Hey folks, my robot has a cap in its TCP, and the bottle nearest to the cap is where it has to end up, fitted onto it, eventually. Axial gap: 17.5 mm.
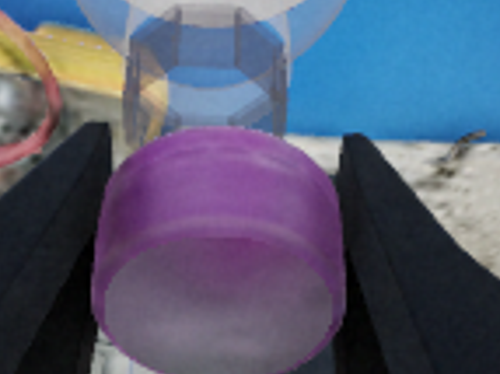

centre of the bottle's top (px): (204, 123)
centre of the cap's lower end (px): (220, 216)
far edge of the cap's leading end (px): (218, 294)
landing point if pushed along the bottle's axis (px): (221, 125)
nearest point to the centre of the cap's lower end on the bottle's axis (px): (201, 214)

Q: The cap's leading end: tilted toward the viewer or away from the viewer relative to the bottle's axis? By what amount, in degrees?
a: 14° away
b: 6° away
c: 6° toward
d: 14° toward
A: b

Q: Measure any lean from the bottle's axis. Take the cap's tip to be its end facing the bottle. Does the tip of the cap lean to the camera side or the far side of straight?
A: It leans to the far side, by 6°.
